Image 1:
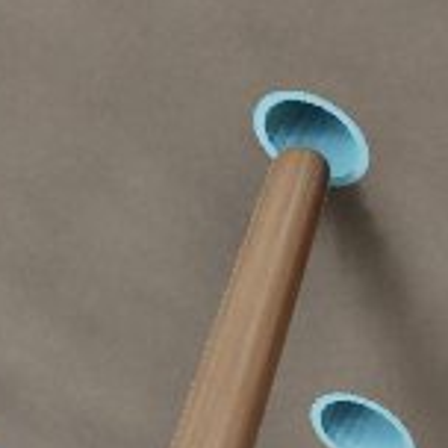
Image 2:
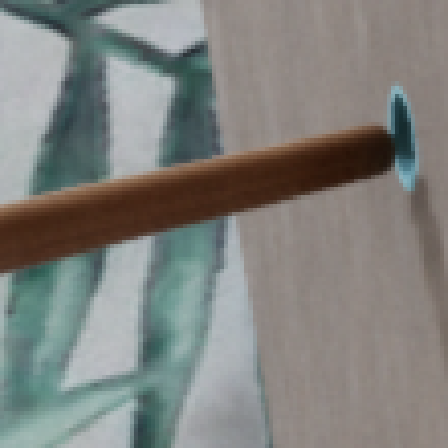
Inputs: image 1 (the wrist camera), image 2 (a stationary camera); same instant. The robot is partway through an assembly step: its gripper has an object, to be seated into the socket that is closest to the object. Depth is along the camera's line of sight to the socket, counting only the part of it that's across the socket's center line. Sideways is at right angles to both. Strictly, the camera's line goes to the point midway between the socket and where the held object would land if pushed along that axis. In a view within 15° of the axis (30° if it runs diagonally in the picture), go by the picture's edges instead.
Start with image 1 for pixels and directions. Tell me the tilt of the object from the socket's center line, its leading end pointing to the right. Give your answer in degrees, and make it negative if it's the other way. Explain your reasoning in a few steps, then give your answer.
Leading end at (306, 157)
10 mm back along its center line: (263, 292)
If it were straight, that would be at (231, 274)
The difference has a component of 36.2 px to the right
At about 17.68 px/mm, that's 36.2 / 17.68 = 2.0 mm
Its rear end leans asin(2.0 / 10) = 12° that way, so its leading end points to the left
Answer: -12
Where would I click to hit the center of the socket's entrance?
(311, 139)
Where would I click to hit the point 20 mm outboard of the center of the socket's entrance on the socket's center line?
(156, 381)
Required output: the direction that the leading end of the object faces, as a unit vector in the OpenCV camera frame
[0.21, -0.75, 0.62]
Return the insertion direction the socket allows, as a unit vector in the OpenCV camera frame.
[0.39, -0.65, 0.66]
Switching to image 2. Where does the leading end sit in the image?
(389, 146)
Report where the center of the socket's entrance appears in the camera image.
(403, 137)
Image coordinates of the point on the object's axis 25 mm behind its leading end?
(58, 225)
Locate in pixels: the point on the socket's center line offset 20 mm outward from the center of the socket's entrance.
(120, 176)
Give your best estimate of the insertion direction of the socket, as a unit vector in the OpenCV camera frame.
[0.96, -0.12, 0.26]
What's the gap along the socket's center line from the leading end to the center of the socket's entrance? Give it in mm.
1.1 mm
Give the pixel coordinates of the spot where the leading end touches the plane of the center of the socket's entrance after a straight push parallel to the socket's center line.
(404, 144)
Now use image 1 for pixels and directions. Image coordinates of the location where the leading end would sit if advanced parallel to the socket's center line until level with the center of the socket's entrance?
(313, 145)
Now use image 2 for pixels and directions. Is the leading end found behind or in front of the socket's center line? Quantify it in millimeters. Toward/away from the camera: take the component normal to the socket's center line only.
in front, 0.2 mm
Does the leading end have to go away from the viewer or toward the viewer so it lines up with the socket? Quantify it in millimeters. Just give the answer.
away, 0.2 mm
